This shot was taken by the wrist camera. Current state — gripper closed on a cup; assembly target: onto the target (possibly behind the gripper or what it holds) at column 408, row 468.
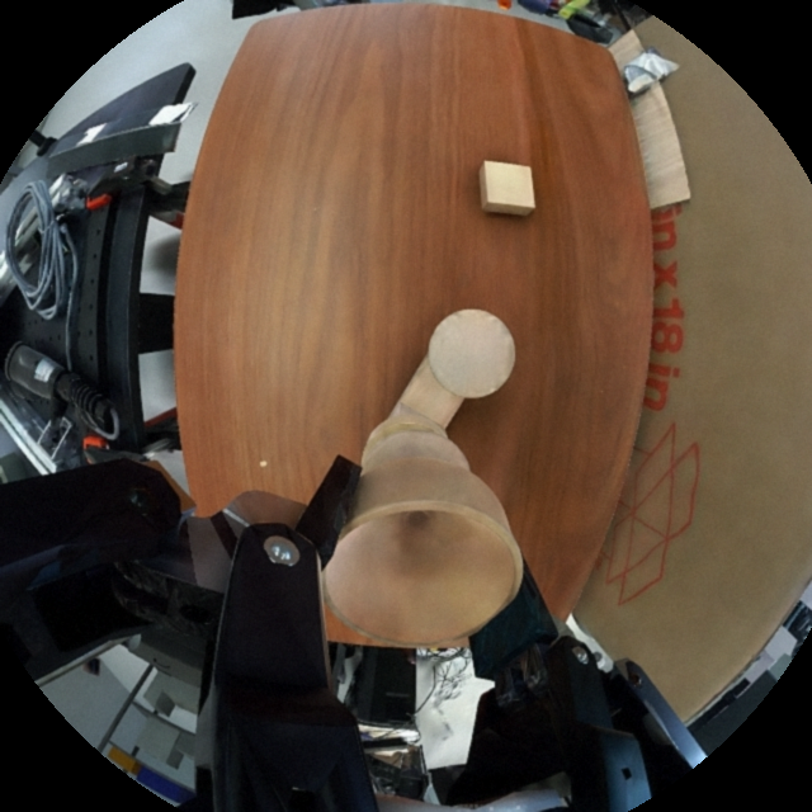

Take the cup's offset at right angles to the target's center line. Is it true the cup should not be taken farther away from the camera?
No
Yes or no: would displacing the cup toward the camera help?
No
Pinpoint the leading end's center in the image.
(415, 480)
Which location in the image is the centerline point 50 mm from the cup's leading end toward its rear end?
(419, 568)
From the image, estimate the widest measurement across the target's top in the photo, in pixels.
94 px
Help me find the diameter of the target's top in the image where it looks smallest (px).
86 px
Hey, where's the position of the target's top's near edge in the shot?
(406, 422)
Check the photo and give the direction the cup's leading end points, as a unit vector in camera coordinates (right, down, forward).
[0.01, -0.21, 0.98]
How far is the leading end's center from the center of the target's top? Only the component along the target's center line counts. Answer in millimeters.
16.0 mm
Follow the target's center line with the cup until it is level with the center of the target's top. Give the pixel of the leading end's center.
(414, 464)
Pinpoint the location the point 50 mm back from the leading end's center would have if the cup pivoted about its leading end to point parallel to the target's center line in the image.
(419, 570)
